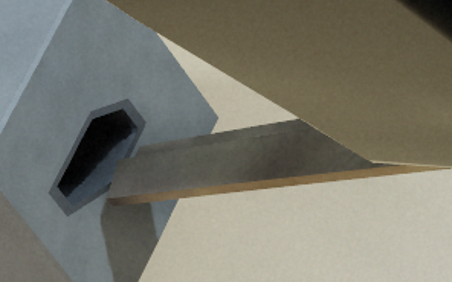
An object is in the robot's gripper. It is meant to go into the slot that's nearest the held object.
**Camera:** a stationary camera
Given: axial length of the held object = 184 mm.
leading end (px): [120, 176]
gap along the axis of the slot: 0.5 mm
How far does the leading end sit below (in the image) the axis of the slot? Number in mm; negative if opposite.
2.3
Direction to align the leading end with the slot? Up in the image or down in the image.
up
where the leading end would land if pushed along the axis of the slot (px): [116, 177]
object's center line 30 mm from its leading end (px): [323, 146]
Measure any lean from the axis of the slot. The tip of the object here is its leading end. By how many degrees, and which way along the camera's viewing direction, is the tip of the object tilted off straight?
3° away from the camera
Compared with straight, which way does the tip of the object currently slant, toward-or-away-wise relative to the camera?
Away from the camera
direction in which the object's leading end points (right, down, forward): [-0.76, 0.15, 0.63]
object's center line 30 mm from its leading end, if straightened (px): [334, 168]
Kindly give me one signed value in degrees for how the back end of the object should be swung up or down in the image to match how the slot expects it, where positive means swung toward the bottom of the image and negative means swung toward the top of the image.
+5°
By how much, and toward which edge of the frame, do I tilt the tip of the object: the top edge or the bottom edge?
5° toward the top edge
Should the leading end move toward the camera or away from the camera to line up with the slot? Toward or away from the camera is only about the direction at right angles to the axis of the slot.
toward
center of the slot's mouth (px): [98, 157]
